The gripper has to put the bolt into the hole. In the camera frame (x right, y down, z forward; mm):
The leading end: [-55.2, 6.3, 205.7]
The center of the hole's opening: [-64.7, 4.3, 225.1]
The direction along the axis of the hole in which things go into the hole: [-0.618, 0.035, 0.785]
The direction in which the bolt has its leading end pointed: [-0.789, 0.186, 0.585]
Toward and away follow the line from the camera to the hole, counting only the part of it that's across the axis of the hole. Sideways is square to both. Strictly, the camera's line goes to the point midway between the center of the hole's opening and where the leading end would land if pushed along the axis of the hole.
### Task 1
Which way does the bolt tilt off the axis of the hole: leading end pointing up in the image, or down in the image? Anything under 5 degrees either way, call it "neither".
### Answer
Down

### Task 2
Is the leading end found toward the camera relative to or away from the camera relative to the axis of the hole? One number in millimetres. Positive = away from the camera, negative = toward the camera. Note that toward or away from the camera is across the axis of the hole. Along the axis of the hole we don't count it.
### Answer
-5

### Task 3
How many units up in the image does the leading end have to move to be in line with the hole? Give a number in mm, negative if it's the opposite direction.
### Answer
3

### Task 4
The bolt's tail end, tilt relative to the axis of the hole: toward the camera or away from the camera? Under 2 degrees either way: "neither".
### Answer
Away
